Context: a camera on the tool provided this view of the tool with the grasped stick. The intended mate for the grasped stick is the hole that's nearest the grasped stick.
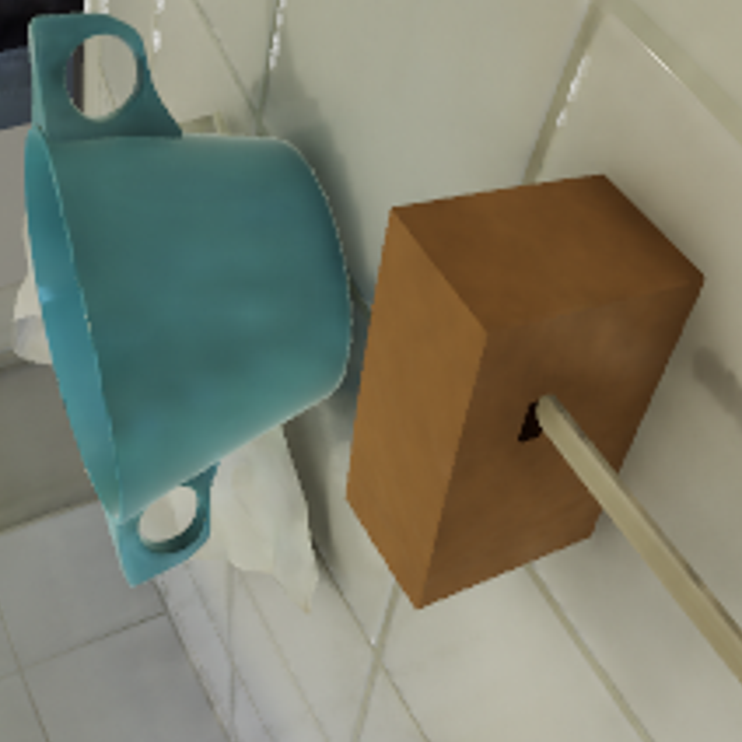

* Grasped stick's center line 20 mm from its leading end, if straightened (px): (635, 520)
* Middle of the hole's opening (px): (535, 420)
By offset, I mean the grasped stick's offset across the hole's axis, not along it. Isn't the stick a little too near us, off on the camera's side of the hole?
Yes
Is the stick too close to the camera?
Yes.
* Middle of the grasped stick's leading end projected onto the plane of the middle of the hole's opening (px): (528, 386)
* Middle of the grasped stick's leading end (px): (542, 403)
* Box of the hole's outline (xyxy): [517, 397, 552, 442]
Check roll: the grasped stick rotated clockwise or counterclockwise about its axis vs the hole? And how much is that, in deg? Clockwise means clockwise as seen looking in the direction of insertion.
Hard to tell from this view: somewhere between 9° clockwise and 29° counterclockwise. A closer look or another angle would help.
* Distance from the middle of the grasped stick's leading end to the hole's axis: 8.2 mm
